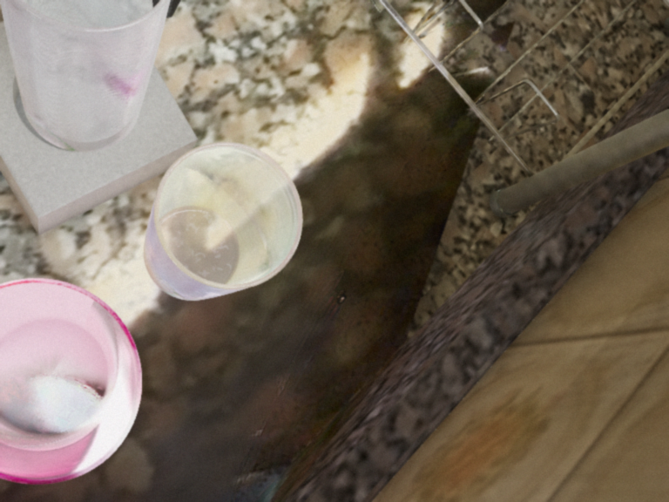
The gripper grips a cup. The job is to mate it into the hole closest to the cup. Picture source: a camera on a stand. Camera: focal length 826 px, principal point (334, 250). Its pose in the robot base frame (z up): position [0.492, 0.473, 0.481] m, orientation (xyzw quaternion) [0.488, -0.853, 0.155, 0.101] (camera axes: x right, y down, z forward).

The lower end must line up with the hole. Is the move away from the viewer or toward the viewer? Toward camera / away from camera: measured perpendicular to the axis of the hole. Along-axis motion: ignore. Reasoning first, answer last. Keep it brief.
Lower end at (82, 103), hole at (76, 94)
Gap along the axis ≈ 17.8 mm
Pushed straight in, it lands at (80, 115)
Its miss has a component of 20.0 px toward the viewer
Scale that way ≈ 1.85 px/mm
Offset = 20.0 / 1.85 = 10.8 mm
So: Away

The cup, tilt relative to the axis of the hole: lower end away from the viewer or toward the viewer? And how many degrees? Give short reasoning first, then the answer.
If it were straight, the cup would be seen about 19° from end-on
It's seen about 29° from end-on
Its top leans 29 - 19 = 10° away from the viewer, so its lower end points toward the viewer
So: Toward, 10°

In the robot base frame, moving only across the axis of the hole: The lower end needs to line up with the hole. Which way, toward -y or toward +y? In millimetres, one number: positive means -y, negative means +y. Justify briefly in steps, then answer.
Move to the right ≈ -3.4 mm, along [-0.57, -0.82, 0.00]
Move away from the viewer ≈ 10.8 mm, along [0.82, -0.57, 0.00]
y: -3.4 × -0.82 + 10.8 × -0.57 = -3.4 mm
So: 3.4

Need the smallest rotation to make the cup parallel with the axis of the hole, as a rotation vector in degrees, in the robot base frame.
[-4, -9, 0]

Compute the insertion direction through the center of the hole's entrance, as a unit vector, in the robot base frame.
[0.00, 0.00, -1.00]

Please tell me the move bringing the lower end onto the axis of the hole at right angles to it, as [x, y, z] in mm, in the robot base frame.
[10.8, -3.4, 0.0]

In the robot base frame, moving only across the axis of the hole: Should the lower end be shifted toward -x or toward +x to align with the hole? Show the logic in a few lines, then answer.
Move to the right ≈ -3.4 mm, along [-0.57, -0.82, 0.00]
Move away from the viewer ≈ 10.8 mm, along [0.82, -0.57, 0.00]
x: -3.4 × -0.57 + 10.8 × 0.82 = 10.8 mm
So: +x

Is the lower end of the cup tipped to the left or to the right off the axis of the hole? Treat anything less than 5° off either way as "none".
none
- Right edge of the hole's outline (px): (136, 103)
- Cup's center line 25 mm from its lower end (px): (83, 77)
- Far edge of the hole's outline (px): (82, 38)
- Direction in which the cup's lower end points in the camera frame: [-0.29, 0.33, 0.90]
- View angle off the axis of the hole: 20°
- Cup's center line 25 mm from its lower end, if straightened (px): (84, 85)
